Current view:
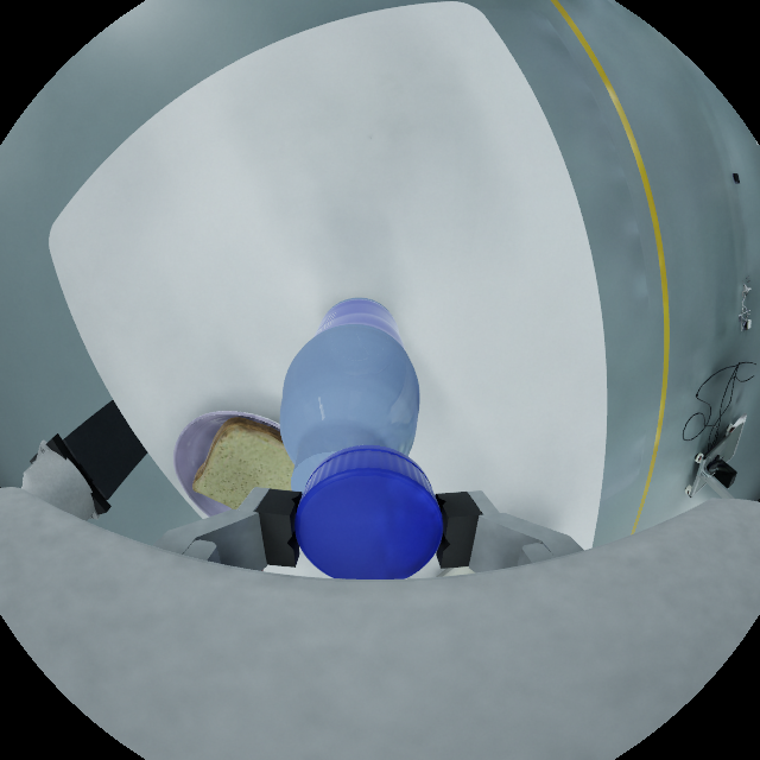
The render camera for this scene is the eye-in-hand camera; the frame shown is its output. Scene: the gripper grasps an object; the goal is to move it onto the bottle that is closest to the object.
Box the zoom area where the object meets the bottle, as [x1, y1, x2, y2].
[240, 310, 550, 620]
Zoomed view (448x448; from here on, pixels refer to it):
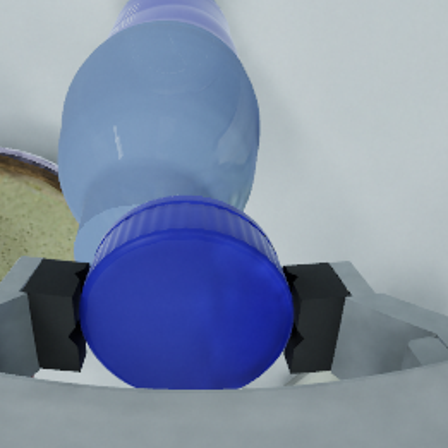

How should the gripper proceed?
Tilt the object's back end 17° away from the camera, pivoting on its leading end. Move the object 8.6 mm left and 2.1 mm away from the camera. Then slide it straight on.

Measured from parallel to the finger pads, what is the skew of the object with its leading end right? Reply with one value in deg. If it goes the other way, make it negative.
1

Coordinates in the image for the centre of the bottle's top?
(147, 263)

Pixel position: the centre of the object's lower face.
(185, 281)

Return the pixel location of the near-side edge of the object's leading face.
(191, 193)

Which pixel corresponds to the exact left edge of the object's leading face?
(93, 274)

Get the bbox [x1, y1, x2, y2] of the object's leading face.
[94, 194, 278, 353]

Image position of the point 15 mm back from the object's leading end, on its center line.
(185, 319)

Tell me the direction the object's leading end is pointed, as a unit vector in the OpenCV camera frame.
[-0.03, -0.10, 0.99]

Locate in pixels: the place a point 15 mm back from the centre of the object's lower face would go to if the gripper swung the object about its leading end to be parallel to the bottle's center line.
(187, 335)

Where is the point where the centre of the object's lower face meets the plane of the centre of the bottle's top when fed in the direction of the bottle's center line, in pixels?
(185, 258)
